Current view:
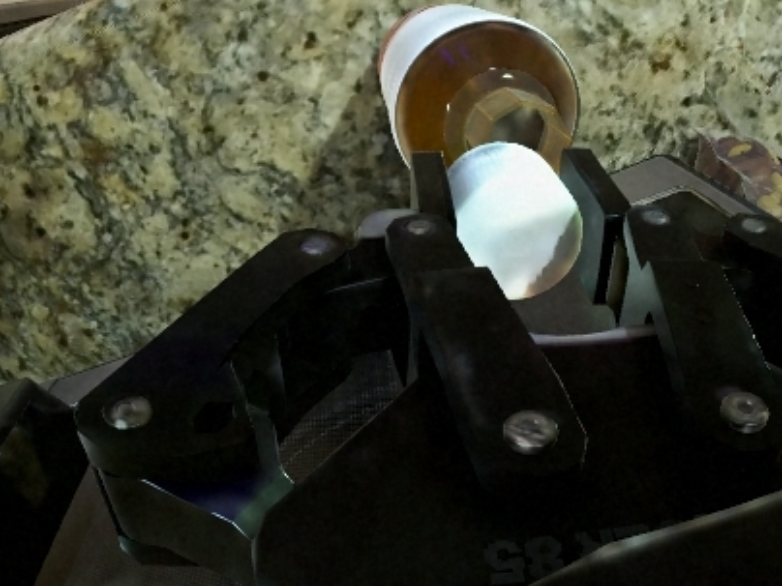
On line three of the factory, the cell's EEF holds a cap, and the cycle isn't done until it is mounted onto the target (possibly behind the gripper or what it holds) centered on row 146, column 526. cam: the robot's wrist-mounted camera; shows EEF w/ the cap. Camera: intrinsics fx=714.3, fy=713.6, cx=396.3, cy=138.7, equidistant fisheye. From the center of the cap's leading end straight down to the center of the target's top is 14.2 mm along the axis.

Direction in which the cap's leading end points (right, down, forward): [-0.02, -0.31, 0.95]
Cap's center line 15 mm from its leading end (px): (508, 227)
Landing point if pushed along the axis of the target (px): (487, 184)

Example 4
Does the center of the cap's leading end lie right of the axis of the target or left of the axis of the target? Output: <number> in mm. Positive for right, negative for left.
-10
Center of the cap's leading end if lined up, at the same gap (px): (540, 160)
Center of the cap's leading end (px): (498, 201)
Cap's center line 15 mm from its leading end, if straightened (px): (511, 222)

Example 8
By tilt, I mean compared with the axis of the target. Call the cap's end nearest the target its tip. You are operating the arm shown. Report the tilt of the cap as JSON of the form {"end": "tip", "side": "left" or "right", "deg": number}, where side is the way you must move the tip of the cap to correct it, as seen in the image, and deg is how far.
{"end": "tip", "side": "left", "deg": 2.5}
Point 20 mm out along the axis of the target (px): (546, 166)
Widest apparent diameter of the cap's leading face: 124 px
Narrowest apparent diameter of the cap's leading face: 113 px

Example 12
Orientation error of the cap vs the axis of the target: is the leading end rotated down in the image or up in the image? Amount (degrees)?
5.1° up

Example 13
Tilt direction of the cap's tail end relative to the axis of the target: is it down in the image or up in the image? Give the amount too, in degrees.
5.1° down

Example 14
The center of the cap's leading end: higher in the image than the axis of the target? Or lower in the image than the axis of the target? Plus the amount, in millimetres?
10 mm lower
